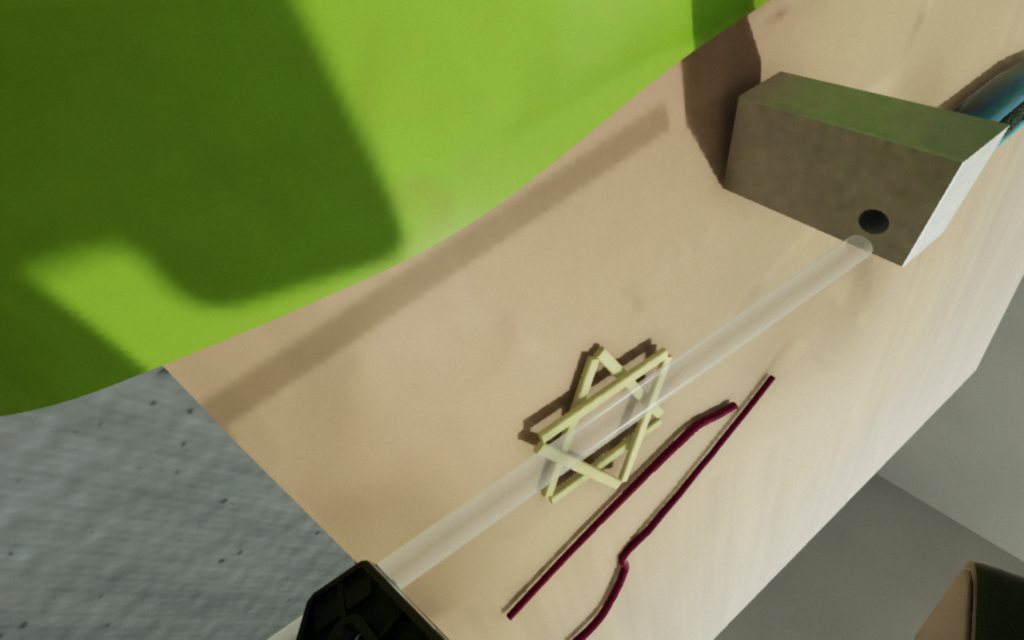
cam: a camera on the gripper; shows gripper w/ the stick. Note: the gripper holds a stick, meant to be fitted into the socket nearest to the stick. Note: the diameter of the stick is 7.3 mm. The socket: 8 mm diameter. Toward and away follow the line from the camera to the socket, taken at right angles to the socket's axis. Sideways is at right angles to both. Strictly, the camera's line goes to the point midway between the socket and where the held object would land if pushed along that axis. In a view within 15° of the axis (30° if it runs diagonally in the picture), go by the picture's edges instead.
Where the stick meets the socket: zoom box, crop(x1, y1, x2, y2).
crop(790, 160, 950, 320)
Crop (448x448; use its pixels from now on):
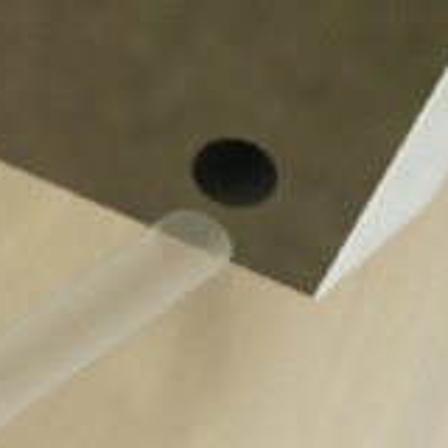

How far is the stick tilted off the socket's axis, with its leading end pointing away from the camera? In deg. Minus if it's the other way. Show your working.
If it were straight, the stick would be seen about 41° from end-on
It's seen about 43° from end-on
Its back end leans 43 - 41 = 2° away from the camera, so its leading end points towards the camera
=> -2

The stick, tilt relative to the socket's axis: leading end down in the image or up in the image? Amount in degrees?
3° down

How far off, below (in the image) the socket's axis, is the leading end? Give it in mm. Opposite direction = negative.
+2.8
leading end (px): (193, 242)
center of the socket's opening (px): (233, 173)
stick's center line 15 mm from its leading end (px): (90, 314)
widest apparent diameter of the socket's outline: 88 px
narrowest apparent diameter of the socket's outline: 68 px
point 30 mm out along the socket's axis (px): (51, 317)
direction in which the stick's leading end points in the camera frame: [0.83, -0.51, 0.21]
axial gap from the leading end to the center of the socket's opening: 10.9 mm
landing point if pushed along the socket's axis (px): (256, 191)
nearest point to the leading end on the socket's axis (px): (170, 223)
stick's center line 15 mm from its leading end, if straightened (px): (101, 316)
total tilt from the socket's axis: 4°
